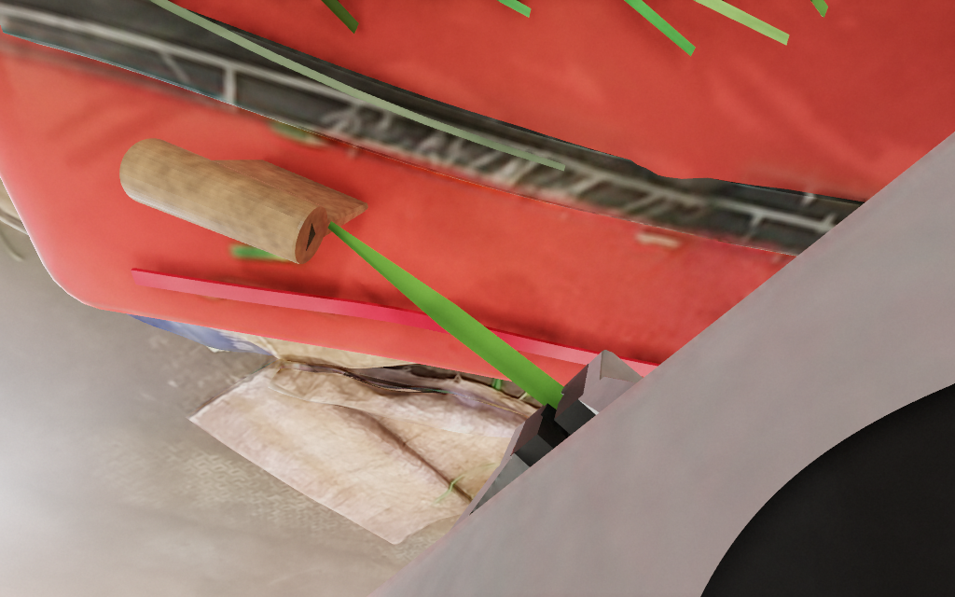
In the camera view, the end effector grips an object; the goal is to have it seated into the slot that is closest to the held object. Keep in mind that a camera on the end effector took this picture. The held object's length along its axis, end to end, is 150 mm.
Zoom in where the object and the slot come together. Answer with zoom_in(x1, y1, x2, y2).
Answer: zoom_in(280, 160, 440, 320)
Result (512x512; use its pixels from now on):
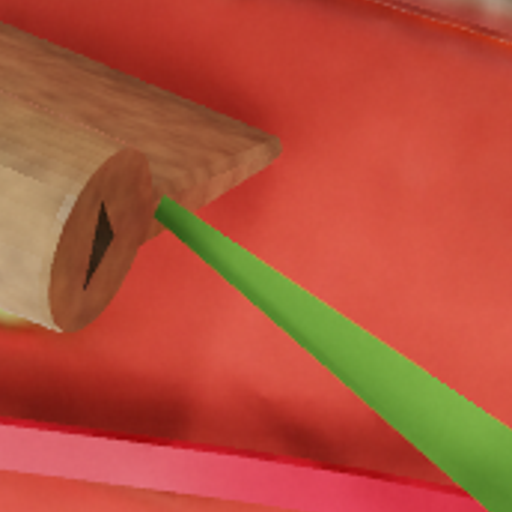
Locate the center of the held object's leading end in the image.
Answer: (160, 205)
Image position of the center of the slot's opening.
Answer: (103, 241)
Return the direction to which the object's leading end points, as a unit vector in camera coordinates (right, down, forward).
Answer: [-0.80, -0.61, -0.01]
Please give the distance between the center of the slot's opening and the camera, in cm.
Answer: 9.1 cm
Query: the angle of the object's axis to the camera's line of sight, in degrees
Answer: 64
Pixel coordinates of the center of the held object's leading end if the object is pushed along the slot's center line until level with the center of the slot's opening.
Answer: (134, 194)
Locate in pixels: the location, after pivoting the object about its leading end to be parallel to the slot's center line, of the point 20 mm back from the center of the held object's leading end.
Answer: (401, 303)
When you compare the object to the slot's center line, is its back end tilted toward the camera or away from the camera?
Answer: Toward
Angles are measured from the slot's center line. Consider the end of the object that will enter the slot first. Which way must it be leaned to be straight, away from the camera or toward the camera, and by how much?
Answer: Toward the camera, 7°
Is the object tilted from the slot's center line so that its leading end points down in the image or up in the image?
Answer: Up
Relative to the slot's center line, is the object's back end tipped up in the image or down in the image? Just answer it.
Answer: Down
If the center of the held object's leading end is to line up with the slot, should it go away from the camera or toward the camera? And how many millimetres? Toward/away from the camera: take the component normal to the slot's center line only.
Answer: 2.2 mm toward
